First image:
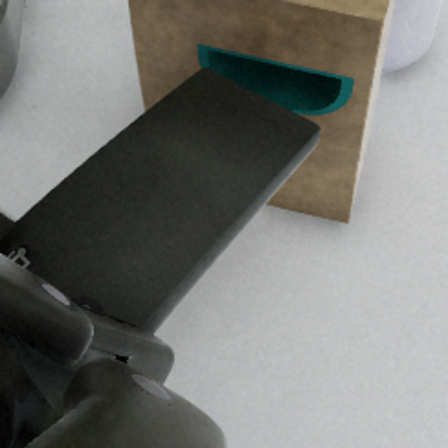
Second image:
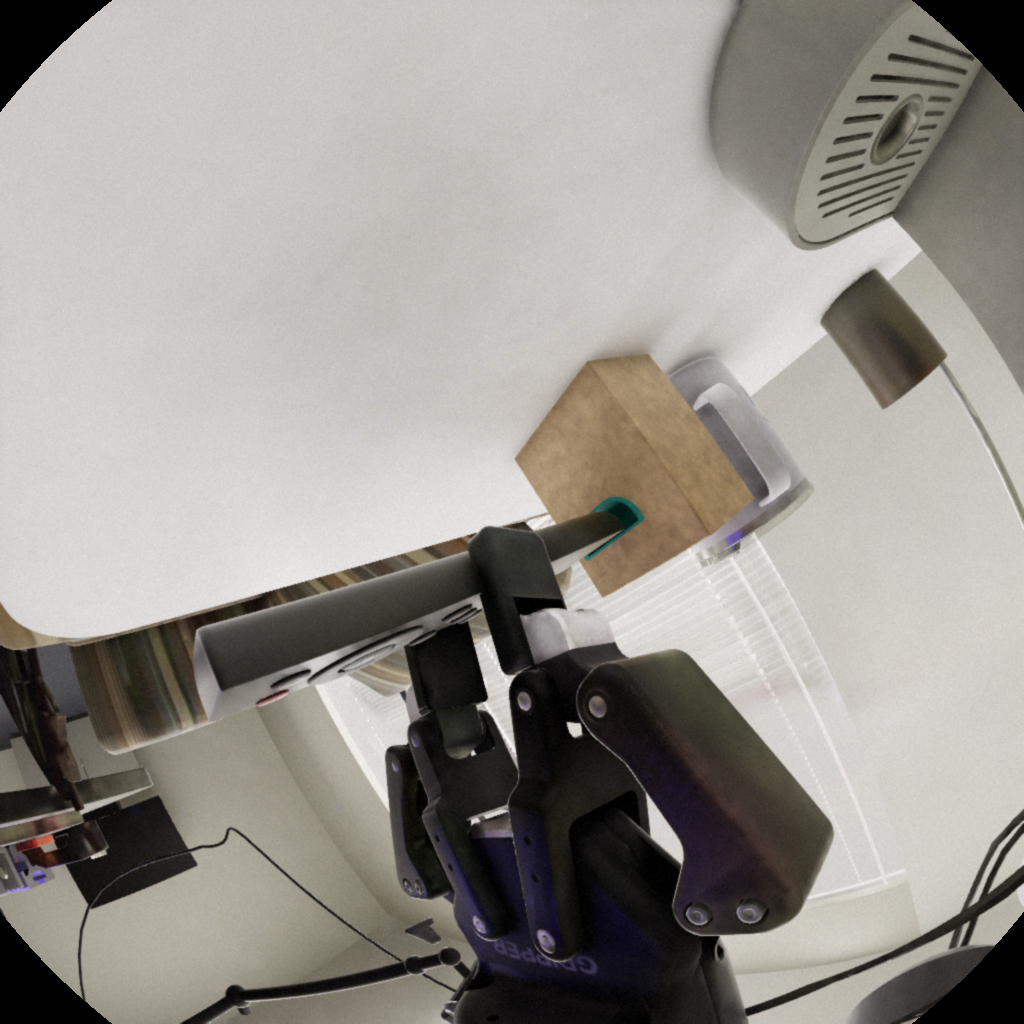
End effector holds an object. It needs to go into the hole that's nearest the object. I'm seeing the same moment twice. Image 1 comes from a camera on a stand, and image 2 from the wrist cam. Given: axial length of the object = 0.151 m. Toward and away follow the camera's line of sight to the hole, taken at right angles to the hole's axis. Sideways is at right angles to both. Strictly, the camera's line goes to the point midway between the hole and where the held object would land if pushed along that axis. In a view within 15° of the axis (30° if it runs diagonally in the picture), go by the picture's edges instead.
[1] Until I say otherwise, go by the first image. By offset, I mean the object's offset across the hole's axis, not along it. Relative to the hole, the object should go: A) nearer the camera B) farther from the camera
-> B

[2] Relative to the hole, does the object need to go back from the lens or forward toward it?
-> Back from the lens, 1 mm.

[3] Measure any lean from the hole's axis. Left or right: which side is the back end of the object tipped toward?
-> Left

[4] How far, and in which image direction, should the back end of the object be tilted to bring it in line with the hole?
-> 17° to the right
